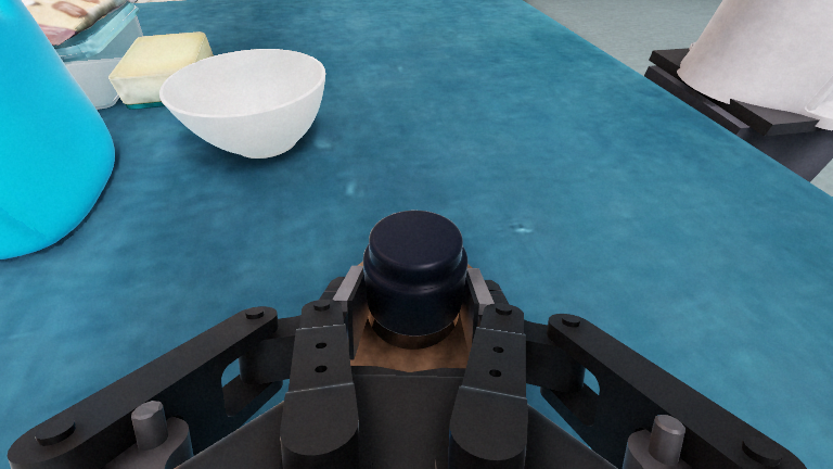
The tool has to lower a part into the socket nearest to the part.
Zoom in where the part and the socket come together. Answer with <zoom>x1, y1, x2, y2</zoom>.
<zoom>310, 230, 530, 450</zoom>
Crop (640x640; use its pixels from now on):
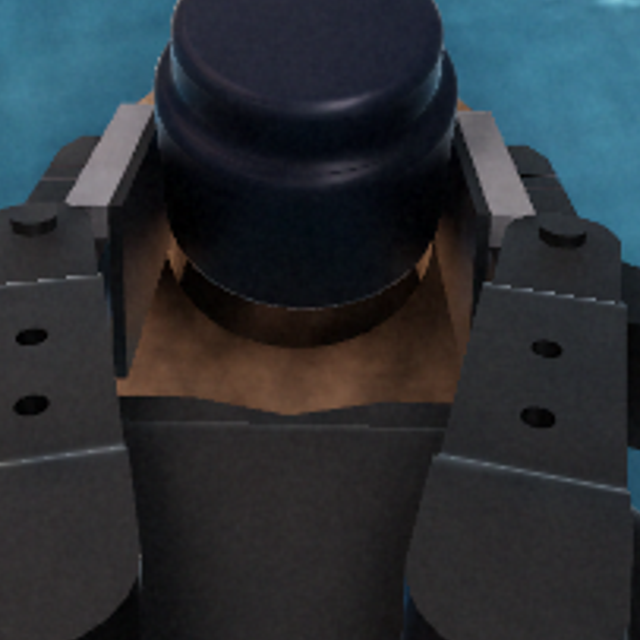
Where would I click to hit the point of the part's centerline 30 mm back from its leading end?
(306,43)
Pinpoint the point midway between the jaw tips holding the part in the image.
(303,185)
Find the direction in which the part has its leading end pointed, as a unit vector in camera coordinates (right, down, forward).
[-0.02, 0.79, 0.62]
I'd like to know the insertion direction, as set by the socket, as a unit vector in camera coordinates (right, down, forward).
[0.00, 0.70, 0.72]
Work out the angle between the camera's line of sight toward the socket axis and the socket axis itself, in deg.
33°
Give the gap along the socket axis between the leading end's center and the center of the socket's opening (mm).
9.4 mm
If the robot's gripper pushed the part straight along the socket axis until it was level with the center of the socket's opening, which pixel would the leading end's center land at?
(303,237)
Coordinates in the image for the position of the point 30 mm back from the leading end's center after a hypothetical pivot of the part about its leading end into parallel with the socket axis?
(302,65)
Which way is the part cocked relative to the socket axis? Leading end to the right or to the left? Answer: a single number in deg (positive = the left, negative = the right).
+1
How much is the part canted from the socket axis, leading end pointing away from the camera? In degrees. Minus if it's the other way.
-8
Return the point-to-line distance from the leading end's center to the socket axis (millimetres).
2.5 mm
